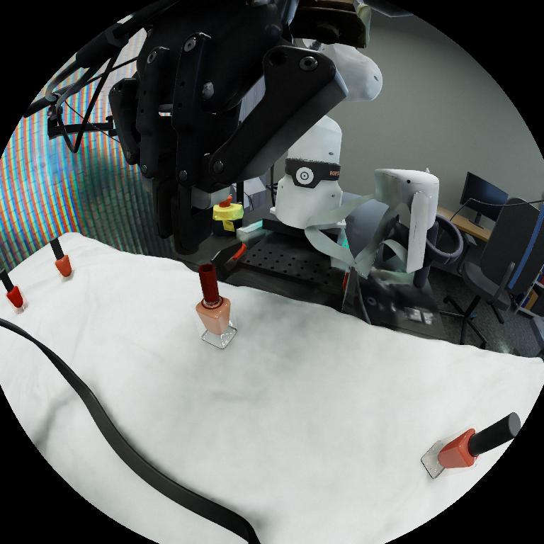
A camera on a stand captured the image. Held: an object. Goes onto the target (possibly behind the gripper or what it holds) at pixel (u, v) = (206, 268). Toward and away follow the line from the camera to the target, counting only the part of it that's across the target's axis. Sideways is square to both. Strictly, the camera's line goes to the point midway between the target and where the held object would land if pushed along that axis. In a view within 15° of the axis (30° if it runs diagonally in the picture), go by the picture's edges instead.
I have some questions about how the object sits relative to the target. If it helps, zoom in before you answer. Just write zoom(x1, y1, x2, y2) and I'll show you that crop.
zoom(150, 210, 250, 310)
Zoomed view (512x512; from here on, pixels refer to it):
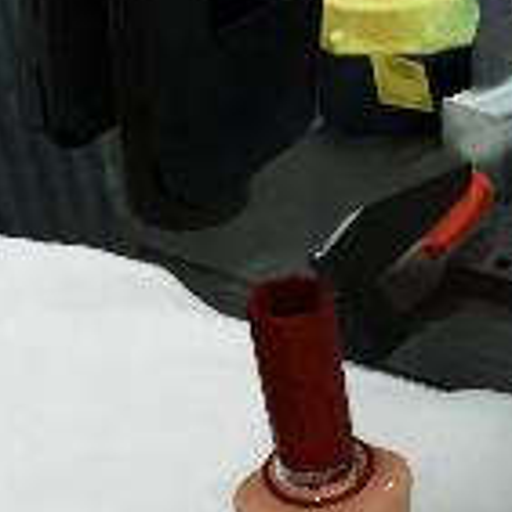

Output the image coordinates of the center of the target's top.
(288, 298)

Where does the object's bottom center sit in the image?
(189, 191)

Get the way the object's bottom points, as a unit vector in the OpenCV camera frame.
[-0.20, 0.72, 0.66]

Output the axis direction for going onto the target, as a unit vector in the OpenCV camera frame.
[-0.05, 0.82, 0.57]

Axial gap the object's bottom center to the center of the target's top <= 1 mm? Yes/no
No

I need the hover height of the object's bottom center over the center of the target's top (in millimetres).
19.4

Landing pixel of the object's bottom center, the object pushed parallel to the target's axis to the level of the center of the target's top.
(213, 315)

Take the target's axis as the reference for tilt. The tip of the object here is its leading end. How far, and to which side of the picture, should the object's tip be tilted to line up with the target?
6° to the right

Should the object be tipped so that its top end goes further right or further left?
left

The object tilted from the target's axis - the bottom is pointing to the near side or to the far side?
Far side

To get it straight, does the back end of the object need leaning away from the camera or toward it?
Away from the camera
